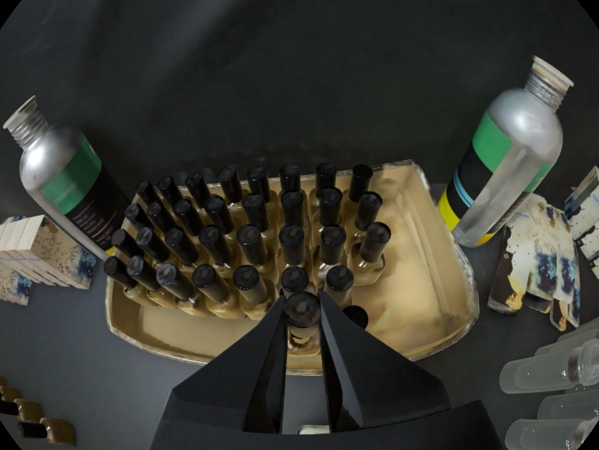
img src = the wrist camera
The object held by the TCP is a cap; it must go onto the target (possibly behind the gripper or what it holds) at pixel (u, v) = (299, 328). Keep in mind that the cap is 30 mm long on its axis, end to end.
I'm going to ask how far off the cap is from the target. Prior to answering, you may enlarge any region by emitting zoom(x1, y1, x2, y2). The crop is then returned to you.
zoom(240, 280, 340, 380)
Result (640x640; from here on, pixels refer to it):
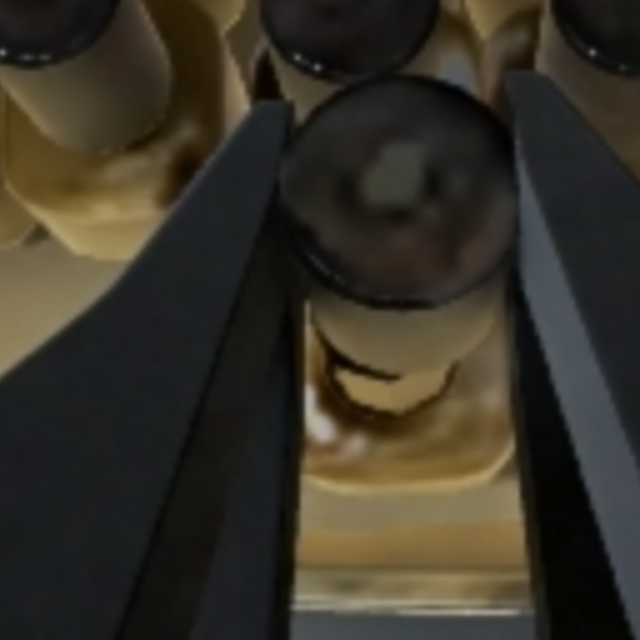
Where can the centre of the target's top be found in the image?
(380, 312)
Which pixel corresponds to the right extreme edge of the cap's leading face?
(505, 278)
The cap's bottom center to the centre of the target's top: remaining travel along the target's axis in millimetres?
Can't tell exactly when looking along the axis: roughly 0 to 9 mm. A side view would help.
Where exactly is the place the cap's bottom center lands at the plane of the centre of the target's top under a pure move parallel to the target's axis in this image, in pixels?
(406, 287)
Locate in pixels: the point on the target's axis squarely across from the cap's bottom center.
(379, 305)
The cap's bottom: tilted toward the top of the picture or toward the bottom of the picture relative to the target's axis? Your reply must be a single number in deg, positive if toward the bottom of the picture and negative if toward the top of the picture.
+1
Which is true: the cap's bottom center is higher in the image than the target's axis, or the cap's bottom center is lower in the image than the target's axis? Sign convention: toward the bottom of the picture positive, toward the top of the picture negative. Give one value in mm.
-2.0
